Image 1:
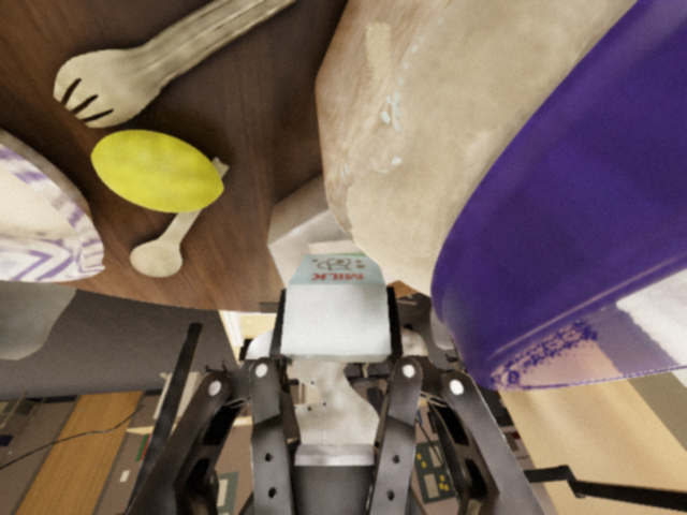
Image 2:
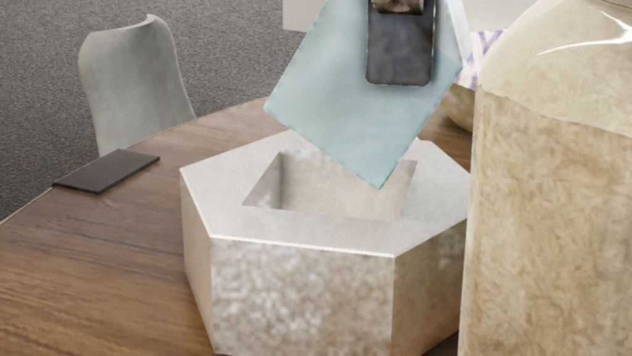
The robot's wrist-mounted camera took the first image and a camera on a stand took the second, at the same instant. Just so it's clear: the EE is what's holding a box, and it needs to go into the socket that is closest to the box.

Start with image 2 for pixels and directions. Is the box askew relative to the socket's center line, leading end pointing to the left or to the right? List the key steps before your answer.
Leading end at (331, 136)
20 mm back along its center line: (360, 92)
If it were straight, that would be at (332, 84)
The difference has a component of 28.1 px to the right
At about 2.74 px/mm, that's 28.1 / 2.74 = 10.3 mm
Its back end leans asin(10.3 / 20) = 31° that way, so its leading end points to the left
Answer: Left

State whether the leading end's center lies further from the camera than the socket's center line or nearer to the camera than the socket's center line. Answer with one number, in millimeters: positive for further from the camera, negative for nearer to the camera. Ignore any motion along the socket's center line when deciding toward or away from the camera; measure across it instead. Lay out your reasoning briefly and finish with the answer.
Image 2: leading end at (331, 136), socket at (334, 181)
Image 1: leading end at (340, 283), socket at (343, 264)
Let g be the gap along the axis, d the offset away from image 2's camera, and s the offset to the right in image 2
s ≈ -1.1 mm
In image 2 it looks 17.1 mm out along the axis: 0.92 g + 0.4 d = 17.1
In image 1 it looks -4.2 mm across the axis (right is positive): -0.99 d - 0.15 s = -4.2
Solving: g = 16.7 mm, d = 4.4 mm
Answer: 4.4
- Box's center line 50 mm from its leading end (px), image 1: (337, 321)
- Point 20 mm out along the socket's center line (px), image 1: (346, 285)
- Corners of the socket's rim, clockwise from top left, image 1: (302, 244), (381, 236), (375, 280), (312, 287)
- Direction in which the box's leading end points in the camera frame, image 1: [0.03, -0.33, 0.94]
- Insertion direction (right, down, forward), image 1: [-0.11, -0.75, 0.65]
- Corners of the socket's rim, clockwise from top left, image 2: (281, 148), (418, 160), (397, 222), (239, 206)
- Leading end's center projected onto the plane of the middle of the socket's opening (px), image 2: (331, 177)
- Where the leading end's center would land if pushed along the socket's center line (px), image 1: (338, 266)
